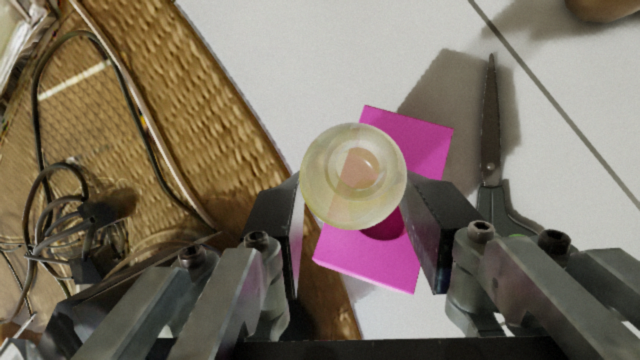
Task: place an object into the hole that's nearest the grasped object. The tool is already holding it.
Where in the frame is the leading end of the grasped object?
x=344, y=187
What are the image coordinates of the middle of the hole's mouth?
x=382, y=205
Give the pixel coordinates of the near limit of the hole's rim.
x=373, y=239
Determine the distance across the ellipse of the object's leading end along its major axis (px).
63 px
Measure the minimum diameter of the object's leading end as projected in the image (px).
62 px
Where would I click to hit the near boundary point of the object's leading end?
x=334, y=217
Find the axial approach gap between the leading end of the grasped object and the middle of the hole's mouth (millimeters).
6 mm
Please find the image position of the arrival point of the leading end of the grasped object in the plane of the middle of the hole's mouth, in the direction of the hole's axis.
x=344, y=190
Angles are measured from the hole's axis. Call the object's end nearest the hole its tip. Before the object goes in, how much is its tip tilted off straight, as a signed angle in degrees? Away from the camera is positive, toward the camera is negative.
+12°
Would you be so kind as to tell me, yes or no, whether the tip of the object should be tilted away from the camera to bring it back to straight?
No
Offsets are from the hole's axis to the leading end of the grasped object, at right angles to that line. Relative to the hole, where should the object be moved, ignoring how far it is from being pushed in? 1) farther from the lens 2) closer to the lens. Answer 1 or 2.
2
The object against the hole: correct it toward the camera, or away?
toward the camera
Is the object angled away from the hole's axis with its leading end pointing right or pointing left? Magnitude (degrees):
Left, 5°
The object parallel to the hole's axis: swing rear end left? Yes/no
Yes
